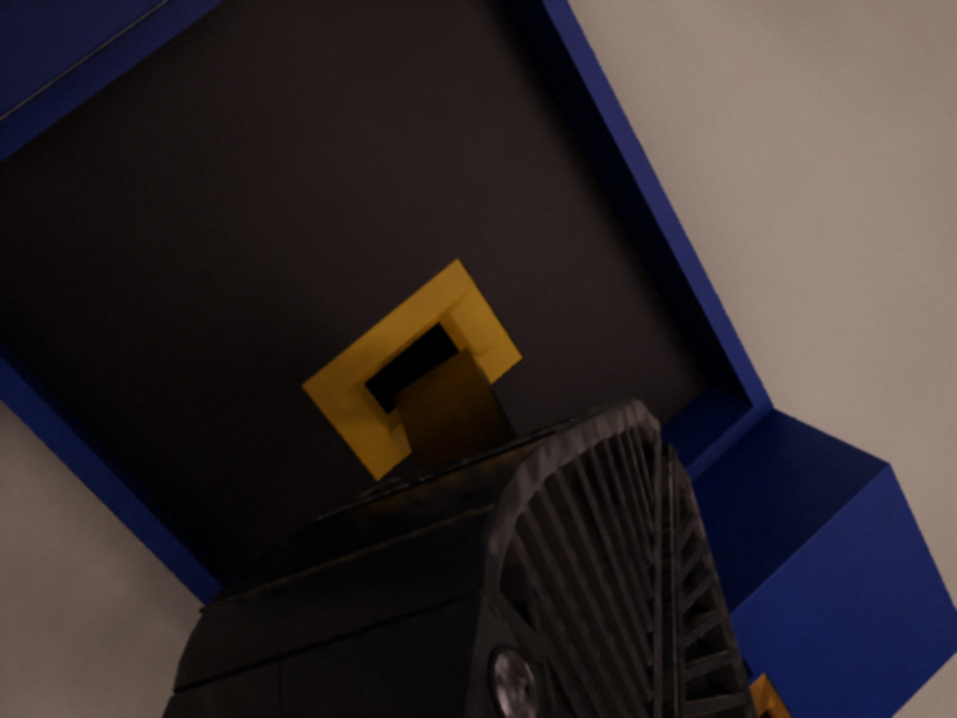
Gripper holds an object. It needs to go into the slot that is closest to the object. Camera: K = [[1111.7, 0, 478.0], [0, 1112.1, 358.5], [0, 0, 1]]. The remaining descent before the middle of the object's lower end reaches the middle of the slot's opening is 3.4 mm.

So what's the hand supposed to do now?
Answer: Tilt the object's rear end 14° to the right and 7° toward the top of the picture, pivoting on its leading end. Shift the object 0.1 cm to the left and 0.1 cm toward the top of the picture. Then slide it straight in.

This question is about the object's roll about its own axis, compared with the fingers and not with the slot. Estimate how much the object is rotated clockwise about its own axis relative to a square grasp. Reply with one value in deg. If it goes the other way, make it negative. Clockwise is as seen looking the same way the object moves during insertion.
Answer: 1
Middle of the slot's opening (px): (417, 371)
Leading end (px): (438, 383)
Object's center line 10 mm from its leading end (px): (453, 420)
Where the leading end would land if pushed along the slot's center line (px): (428, 375)
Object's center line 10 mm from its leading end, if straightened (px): (473, 408)
